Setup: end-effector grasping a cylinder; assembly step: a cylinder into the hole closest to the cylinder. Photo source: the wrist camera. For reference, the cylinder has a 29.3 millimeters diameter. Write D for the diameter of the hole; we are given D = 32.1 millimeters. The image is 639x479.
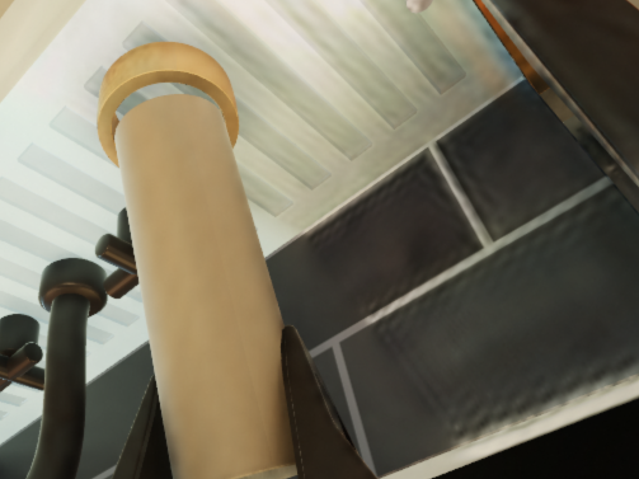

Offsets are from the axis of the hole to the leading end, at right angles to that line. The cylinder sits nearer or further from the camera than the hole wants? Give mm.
Nearer, 7.7 mm.
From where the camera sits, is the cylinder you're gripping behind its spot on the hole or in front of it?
In front
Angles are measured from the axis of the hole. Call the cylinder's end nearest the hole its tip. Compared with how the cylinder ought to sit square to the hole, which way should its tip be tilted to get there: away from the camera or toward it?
Away from the camera
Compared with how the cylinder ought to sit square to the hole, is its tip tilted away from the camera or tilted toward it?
Toward it
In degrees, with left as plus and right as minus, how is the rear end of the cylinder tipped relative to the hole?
-7°
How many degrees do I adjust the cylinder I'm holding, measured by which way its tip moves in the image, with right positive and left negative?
7°
